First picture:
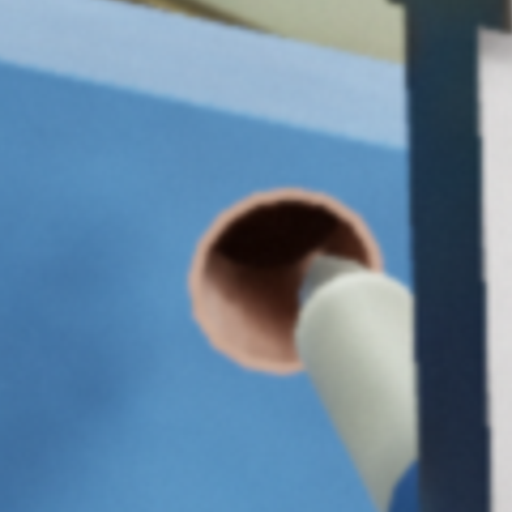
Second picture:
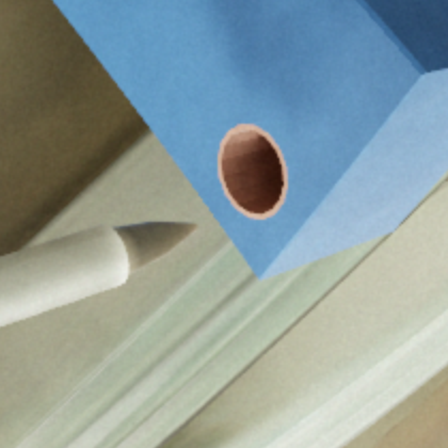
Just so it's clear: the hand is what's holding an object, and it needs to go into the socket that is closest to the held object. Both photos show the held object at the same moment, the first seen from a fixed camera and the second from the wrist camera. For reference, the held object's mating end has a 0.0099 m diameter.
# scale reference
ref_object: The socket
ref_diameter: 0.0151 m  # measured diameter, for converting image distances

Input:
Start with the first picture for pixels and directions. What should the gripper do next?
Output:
Swing the object's back end 5 degrees to the left and 5 degrees toward the viewer, pivoting on its leading end. Shift the object 3.0 mm to the left and 6.5 mm away from the viewer. Then guide it straight in.
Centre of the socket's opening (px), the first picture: (287,281)
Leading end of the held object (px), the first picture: (318,262)
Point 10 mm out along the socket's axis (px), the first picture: (294,312)
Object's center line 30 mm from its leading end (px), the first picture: (393,391)
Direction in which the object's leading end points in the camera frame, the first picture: [-0.34, -0.26, 0.90]
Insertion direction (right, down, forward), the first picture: [-0.24, -0.19, 0.95]
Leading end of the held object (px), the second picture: (196,226)
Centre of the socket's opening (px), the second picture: (251,171)
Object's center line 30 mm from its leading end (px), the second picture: (39,278)
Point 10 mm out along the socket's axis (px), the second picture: (212,182)
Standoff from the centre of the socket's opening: 19.6 mm
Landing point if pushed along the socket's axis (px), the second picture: (275,201)
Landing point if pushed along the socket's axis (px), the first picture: (303,204)

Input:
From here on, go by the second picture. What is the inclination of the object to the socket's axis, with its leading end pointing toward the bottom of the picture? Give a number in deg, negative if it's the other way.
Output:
-1

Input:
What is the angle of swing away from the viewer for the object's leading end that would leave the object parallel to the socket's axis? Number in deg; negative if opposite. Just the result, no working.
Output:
8

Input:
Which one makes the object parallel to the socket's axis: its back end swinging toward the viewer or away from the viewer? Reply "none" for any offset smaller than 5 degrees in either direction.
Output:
Toward
